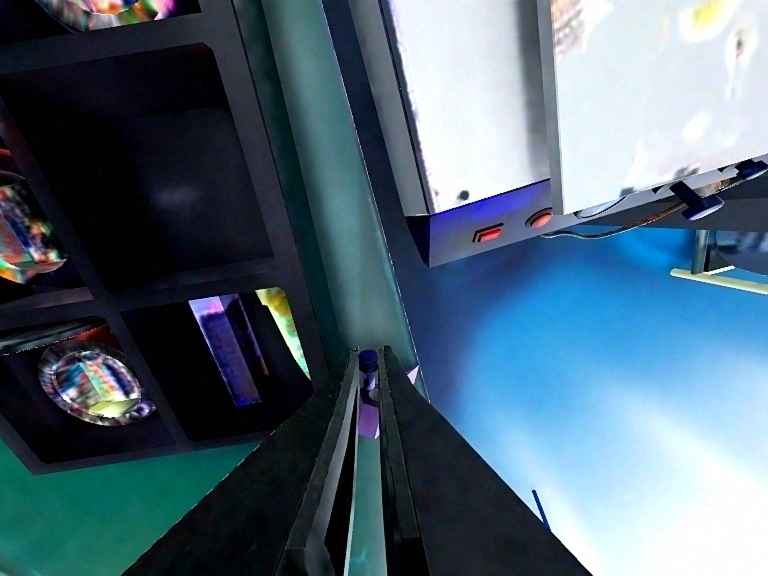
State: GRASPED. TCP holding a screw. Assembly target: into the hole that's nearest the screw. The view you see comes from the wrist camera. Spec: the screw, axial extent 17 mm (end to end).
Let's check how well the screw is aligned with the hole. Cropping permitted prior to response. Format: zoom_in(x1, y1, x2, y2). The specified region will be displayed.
zoom_in(310, 320, 410, 420)
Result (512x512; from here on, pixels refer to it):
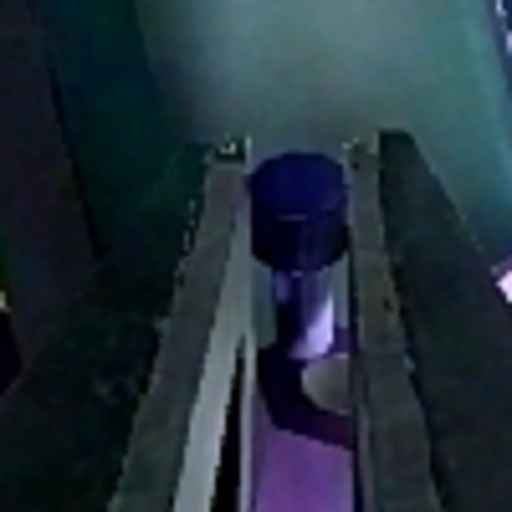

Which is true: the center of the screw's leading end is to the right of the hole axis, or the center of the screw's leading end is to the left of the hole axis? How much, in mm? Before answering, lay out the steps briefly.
Leading end at (303, 342), hole at (338, 382)
Gap along the axis ≈ 2.2 mm
Pushed straight in, it lands at (299, 362)
Its miss has a component of 42.7 px to the left
Scale that way ≈ 11.64 px/mm
Offset = 42.7 / 11.64 = 3.7 mm
So: 3.7 mm left

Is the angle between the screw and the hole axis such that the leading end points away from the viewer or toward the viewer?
Away

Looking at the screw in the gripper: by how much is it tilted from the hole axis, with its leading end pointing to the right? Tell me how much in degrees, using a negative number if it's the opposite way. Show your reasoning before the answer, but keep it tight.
Leading end at (303, 342)
10 mm back along its center line: (300, 250)
If it were straight, that would be at (324, 244)
The difference has a component of 21.5 px to the left
At about 12.01 px/mm, that's 21.5 / 12.01 = 1.8 mm
Its rear end leans asin(1.8 / 10) = 10° that way, so its leading end points to the right
So: 10

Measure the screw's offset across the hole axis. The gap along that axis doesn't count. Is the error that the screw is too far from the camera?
Yes

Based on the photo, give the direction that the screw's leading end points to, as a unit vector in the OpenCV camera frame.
[0.00, 0.93, 0.38]

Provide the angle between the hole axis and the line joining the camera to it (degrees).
49
